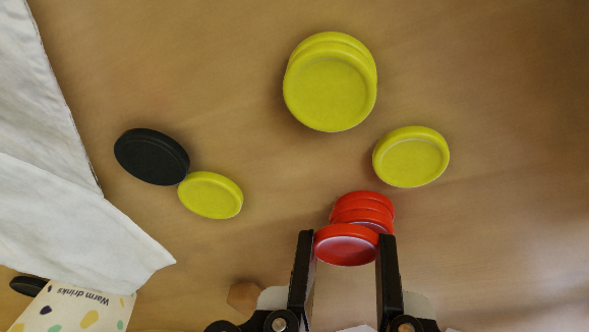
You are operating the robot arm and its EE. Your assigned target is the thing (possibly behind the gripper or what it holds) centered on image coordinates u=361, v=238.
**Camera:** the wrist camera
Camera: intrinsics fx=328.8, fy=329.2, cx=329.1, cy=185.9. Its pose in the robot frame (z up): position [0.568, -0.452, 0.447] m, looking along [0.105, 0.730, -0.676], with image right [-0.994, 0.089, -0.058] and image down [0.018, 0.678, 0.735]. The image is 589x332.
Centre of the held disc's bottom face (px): [346, 240]
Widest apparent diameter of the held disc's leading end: 69 px
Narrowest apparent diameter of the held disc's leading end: 34 px
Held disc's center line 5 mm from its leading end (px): [345, 250]
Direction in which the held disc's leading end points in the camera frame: [0.07, -0.78, 0.62]

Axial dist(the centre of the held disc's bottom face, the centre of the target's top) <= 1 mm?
No
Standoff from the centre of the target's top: 6.7 mm
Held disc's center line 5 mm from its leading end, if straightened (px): [345, 250]
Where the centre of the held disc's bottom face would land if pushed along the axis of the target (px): [346, 228]

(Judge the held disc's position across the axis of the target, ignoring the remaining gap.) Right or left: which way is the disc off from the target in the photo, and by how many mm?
Left, 7.4 mm

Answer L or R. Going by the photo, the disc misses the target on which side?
L

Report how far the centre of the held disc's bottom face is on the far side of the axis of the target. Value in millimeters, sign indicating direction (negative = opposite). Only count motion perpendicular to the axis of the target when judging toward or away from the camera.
-7.8

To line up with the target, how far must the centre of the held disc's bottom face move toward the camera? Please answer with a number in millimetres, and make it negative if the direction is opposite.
-7.8

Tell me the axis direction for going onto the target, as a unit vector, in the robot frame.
[0.00, 0.00, -1.00]

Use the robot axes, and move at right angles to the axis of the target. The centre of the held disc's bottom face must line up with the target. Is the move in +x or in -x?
-x

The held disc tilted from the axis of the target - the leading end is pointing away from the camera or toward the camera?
Toward

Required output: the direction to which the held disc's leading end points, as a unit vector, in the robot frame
[-0.02, -0.07, -1.00]
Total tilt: 4 degrees
